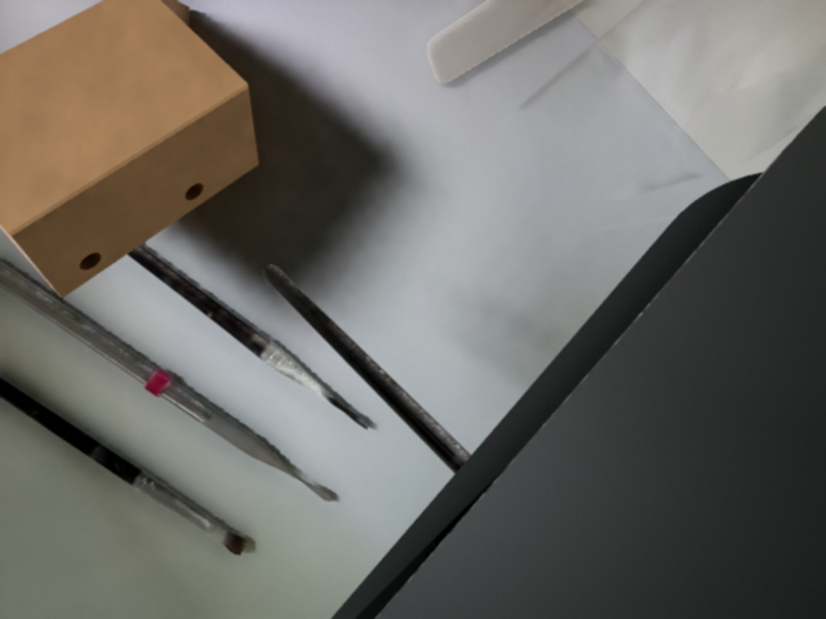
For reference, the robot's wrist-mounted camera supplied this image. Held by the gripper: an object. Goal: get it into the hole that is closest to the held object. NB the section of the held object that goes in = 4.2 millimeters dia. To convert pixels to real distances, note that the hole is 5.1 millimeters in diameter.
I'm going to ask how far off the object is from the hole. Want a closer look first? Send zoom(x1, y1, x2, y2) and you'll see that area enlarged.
zoom(120, 140, 350, 370)
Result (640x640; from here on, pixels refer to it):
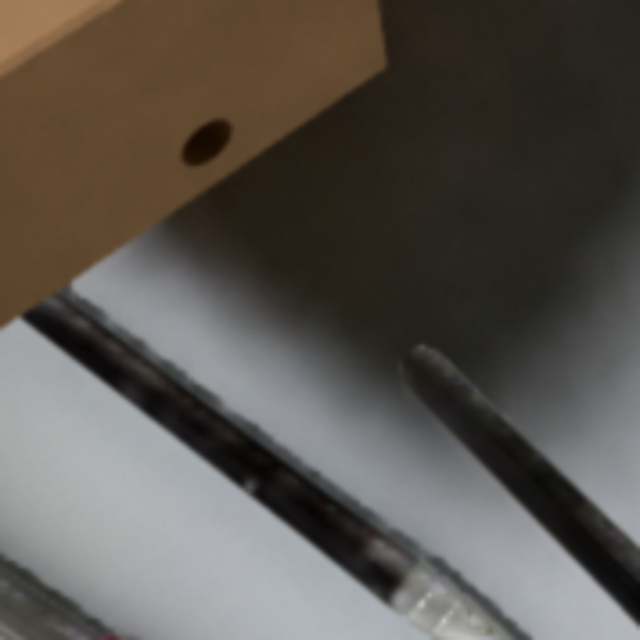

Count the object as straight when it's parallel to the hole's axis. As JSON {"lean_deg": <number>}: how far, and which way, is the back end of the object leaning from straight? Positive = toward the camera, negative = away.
{"lean_deg": 11}

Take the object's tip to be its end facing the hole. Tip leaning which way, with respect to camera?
Away from the camera.

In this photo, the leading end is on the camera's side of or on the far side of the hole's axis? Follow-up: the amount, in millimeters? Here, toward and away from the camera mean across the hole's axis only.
2.3 mm to the camera's side

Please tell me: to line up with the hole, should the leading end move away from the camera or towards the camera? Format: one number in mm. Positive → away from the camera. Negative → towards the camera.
2.3
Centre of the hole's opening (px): (207, 143)
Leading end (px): (409, 356)
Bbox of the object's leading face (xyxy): [391, 338, 428, 374]
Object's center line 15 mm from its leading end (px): (525, 473)
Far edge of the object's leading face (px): (418, 365)
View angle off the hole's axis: 59°
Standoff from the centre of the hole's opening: 27.5 mm
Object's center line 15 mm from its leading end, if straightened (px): (533, 485)
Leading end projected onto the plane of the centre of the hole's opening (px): (194, 134)
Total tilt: 11°
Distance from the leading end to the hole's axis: 2.3 mm
